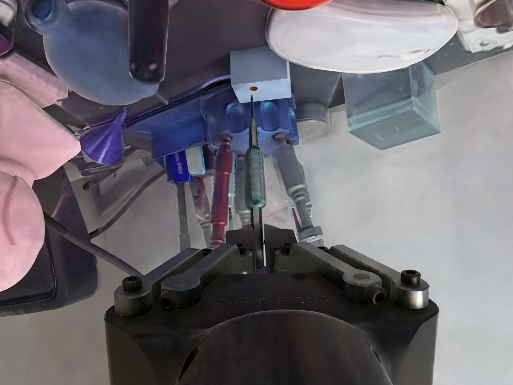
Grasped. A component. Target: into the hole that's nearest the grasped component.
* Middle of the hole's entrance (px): (253, 88)
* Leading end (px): (251, 95)
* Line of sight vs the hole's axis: 62.5 degrees
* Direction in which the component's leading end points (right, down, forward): [-0.04, -0.88, 0.48]
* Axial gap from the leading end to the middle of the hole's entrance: 8.9 mm
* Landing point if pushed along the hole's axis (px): (251, 82)

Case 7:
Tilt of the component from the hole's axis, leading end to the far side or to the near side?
Far side

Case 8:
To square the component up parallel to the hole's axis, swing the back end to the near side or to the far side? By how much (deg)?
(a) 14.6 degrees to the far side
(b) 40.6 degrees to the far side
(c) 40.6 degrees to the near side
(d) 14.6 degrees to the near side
a

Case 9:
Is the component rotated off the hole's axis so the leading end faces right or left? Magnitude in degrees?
Left, 0.3 degrees

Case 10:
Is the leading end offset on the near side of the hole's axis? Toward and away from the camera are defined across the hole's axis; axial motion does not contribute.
Yes

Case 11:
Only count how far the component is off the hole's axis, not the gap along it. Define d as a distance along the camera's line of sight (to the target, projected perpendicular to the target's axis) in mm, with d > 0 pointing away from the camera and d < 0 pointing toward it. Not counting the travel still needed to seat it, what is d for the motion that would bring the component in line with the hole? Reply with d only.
8.4
